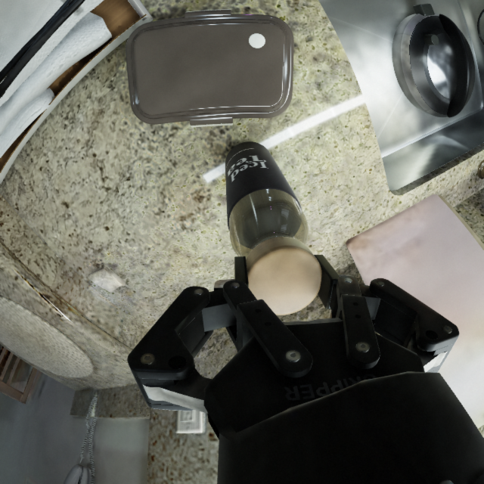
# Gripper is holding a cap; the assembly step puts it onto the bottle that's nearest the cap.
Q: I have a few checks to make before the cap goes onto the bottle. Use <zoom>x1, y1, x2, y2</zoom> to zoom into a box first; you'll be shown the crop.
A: <zoom>220, 220, 320, 320</zoom>
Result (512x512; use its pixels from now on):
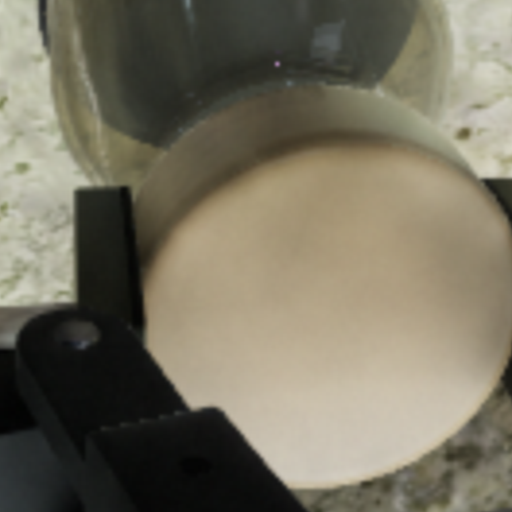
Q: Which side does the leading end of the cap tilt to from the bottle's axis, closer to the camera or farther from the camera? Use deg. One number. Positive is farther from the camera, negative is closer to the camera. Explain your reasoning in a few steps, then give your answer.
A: If it were straight, the cap would be seen about 45° from end-on
It's seen about 29° from end-on
Its back end leans 45 - 29 = 16° closer to the camera, so its leading end points farther from the camera
So: 16
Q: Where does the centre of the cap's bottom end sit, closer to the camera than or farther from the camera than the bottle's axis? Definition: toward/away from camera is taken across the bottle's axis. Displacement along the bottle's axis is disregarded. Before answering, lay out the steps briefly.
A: Leading end at [303, 253], bottle at [286, 192]
Gap along the axis ≈ 15.9 mm
Pushed straight on, it lands at [283, 179]
Its miss has a component of 13.3 px closer to the camera
Scale that way ≈ 5.11 px/mm
Offset = 13.3 / 5.11 = 2.6 mm
So: closer
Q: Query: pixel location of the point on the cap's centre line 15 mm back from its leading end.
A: [324, 307]
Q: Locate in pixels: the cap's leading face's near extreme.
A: [255, 88]
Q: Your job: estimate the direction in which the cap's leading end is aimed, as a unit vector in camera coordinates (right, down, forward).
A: [-0.04, -0.34, 0.94]
